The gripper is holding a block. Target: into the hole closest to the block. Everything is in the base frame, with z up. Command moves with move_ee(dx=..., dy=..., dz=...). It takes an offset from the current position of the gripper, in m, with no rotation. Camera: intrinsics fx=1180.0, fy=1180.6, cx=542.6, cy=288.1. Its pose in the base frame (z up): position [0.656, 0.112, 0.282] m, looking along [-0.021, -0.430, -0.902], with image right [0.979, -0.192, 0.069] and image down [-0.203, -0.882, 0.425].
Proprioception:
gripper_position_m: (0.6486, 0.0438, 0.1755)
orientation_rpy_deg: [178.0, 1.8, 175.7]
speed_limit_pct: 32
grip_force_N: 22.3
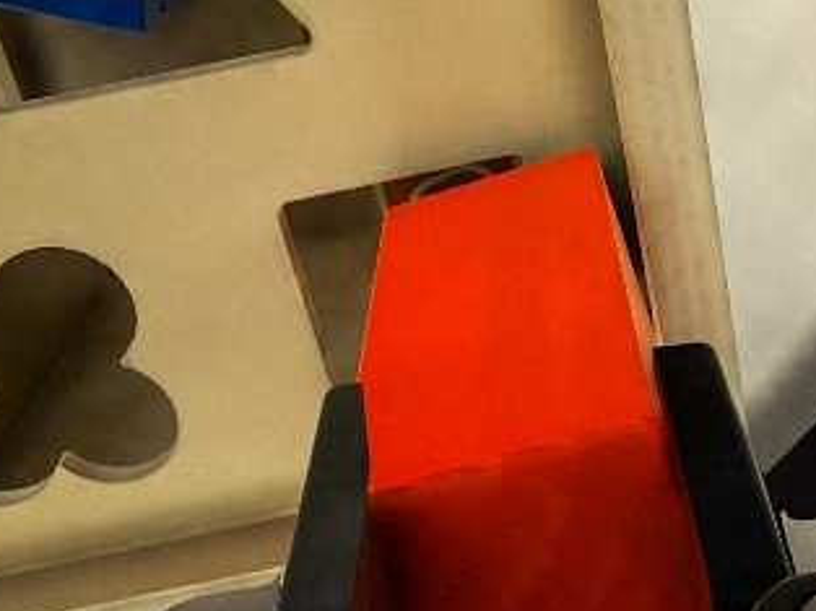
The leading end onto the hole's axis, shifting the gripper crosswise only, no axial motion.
move_ee(dx=-0.0137, dy=-0.0036, dz=0.0000)
